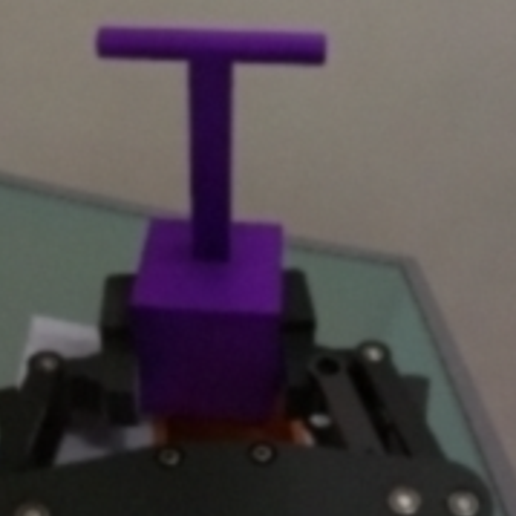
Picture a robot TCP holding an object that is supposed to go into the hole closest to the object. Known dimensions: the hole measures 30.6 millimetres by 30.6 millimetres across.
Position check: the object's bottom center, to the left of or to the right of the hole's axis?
left
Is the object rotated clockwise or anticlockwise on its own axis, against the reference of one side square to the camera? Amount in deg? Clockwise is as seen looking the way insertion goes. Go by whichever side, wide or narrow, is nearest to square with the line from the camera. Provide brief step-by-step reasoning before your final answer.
Across its bottom, its midline runs from (148, 366) to (274, 374)
Square to the camera, that would run from (148, 370) to (274, 369)
So it's rolled about 5° clockwise
=> 5° clockwise
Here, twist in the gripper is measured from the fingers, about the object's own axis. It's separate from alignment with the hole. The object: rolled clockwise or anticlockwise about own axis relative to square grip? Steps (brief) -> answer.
Across its bottom, its midline runs from (148, 366) to (274, 374)
Square in the fingers, that would run from (148, 372) to (274, 368)
So it's rolled about 8° clockwise
=> clockwise
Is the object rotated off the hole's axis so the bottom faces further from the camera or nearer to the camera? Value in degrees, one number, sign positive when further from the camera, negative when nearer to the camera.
10
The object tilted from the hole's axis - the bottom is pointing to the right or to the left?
right
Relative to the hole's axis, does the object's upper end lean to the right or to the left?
left
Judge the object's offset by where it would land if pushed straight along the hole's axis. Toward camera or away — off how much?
5.4 mm away from the camera.
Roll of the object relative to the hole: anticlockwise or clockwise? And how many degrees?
7° clockwise
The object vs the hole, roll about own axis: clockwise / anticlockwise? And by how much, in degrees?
7° clockwise
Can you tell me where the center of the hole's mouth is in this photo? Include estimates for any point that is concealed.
(229, 415)
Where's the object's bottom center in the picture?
(211, 370)
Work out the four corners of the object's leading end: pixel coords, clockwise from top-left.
(157, 324), (276, 331), (273, 422), (139, 413)
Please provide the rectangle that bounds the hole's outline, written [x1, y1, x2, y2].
[165, 363, 300, 469]
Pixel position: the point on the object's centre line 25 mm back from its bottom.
(211, 293)
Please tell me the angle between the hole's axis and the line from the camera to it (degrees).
48
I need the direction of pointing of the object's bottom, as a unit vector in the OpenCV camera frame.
[0.00, 0.90, 0.43]
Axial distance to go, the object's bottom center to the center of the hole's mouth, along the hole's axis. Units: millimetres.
6.8 mm
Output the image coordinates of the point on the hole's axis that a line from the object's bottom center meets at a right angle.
(237, 395)
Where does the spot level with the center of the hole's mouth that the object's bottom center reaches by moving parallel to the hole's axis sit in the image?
(204, 390)
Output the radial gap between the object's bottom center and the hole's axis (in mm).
9.4
